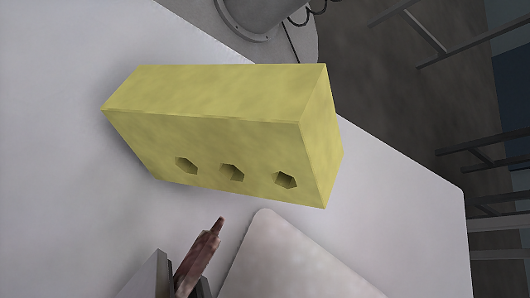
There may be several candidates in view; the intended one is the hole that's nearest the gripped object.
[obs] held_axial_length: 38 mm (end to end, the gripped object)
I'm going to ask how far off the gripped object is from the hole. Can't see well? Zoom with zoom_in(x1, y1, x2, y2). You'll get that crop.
zoom_in(140, 88, 350, 298)
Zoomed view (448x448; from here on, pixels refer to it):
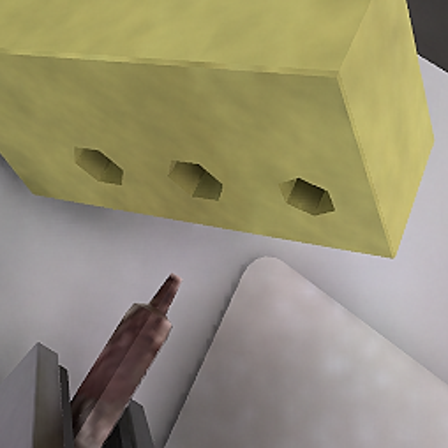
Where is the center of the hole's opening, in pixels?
[195, 180]
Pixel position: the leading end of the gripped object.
[177, 276]
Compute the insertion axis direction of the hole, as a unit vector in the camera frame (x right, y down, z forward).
[0.37, -0.74, 0.56]
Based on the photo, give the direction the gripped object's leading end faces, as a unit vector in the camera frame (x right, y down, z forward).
[0.49, -0.80, 0.35]
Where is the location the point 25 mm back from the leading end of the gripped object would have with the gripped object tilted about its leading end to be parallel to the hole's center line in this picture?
[100, 425]
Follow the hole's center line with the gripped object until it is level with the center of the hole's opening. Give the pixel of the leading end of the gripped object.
[219, 193]
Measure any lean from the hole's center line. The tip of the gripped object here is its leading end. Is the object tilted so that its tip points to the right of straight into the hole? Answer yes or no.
yes
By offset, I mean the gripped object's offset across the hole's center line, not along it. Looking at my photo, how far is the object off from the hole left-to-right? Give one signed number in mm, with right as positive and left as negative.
+4.7 mm
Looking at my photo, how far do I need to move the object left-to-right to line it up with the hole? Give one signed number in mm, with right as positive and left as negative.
-4.7 mm
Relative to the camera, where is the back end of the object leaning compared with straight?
Away from the camera
